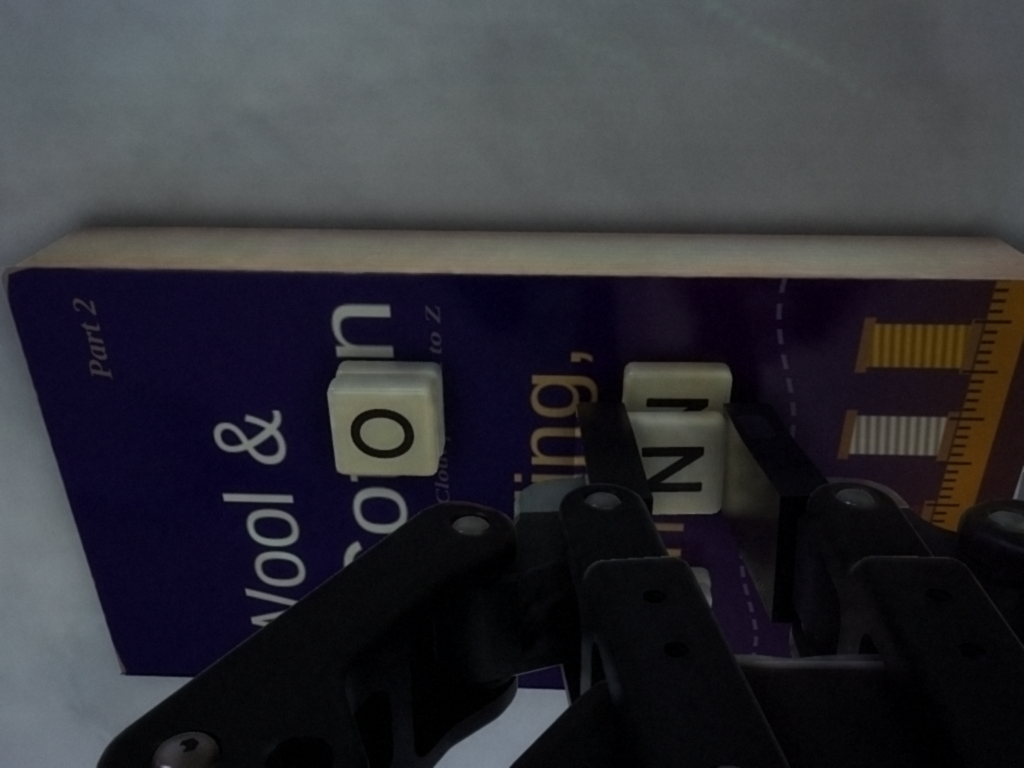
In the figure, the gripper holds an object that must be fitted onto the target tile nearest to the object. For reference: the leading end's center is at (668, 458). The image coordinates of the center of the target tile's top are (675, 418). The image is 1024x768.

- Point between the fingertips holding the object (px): (669, 453)
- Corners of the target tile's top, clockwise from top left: (625, 372), (734, 373), (723, 463), (620, 461)
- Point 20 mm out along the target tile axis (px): (689, 483)
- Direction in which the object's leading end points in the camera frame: [0.00, -0.35, 0.94]
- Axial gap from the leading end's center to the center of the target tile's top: 2.2 mm
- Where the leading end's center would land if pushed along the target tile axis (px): (667, 452)
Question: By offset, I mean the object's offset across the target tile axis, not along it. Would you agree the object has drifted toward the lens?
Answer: No
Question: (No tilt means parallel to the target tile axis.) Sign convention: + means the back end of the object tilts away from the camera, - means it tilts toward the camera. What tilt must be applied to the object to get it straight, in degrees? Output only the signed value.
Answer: +8.8
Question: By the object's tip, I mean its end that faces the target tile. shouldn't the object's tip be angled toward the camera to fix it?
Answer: yes
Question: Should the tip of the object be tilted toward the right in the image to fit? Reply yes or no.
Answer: yes
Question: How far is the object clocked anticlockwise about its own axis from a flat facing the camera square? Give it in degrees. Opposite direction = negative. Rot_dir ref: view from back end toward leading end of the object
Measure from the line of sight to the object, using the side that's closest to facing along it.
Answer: -20.3
